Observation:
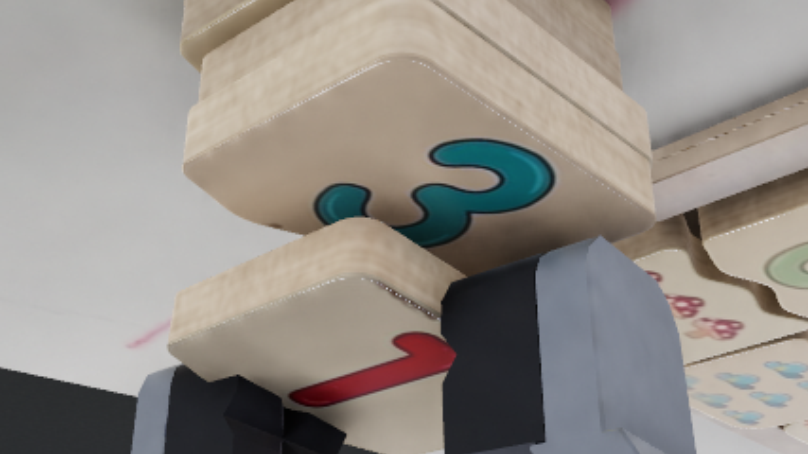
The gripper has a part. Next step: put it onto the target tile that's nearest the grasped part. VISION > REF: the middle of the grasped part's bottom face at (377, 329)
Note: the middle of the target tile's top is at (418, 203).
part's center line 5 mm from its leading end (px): (375, 375)
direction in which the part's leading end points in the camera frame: [0.07, -0.83, 0.55]
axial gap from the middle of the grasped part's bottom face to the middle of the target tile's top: 3.6 mm
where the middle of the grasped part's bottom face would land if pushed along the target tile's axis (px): (378, 297)
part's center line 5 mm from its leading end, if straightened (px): (377, 376)
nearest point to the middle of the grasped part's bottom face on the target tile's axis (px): (418, 239)

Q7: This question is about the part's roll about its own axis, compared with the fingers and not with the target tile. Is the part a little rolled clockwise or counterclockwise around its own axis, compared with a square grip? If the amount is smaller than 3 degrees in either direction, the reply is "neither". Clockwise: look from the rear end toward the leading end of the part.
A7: counterclockwise

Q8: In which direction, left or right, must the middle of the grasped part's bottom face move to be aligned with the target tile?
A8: right

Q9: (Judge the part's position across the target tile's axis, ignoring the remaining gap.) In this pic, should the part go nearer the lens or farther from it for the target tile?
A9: Nearer

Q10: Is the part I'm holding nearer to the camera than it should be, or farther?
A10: It's farther than it should be.

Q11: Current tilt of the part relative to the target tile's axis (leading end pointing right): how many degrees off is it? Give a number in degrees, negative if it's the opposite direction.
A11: 2

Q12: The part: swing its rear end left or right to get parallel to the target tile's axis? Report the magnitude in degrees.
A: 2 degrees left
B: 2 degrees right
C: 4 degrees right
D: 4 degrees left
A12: B

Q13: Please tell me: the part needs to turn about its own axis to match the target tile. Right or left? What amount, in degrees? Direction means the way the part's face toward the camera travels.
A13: 1 degree left

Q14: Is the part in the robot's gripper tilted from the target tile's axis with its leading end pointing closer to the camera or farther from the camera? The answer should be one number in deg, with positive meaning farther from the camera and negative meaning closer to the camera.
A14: 4

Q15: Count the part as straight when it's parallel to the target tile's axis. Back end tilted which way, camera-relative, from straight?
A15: Toward the camera.
